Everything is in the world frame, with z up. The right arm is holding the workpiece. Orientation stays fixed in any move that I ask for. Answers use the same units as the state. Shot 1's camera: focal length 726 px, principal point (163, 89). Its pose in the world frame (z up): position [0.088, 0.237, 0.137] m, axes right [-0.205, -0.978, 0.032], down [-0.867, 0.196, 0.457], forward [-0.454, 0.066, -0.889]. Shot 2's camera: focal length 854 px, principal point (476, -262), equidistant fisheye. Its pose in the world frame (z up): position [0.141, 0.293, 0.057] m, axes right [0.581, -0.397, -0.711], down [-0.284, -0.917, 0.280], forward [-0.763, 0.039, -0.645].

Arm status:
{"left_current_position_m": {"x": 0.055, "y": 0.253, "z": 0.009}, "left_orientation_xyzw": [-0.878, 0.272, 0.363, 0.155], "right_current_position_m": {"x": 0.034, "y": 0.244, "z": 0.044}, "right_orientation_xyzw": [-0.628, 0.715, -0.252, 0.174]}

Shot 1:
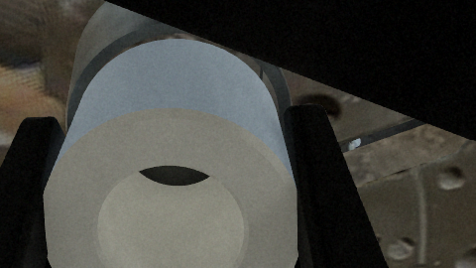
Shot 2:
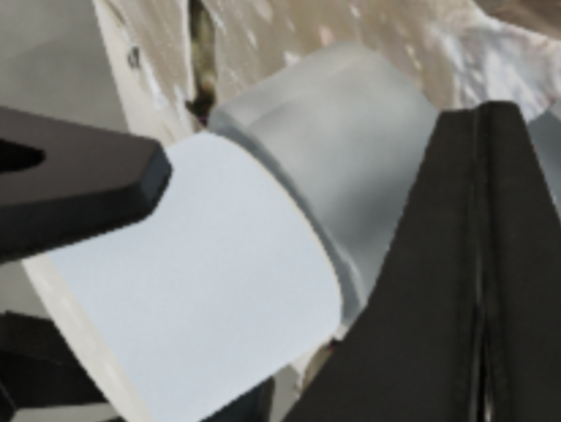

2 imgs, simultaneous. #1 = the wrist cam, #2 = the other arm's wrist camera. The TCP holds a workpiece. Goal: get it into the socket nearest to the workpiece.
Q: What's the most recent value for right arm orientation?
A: [-0.628, 0.715, -0.252, 0.174]

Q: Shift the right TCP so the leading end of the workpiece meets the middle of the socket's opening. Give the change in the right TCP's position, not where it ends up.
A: {"x": 0.000, "y": -0.001, "z": -0.003}
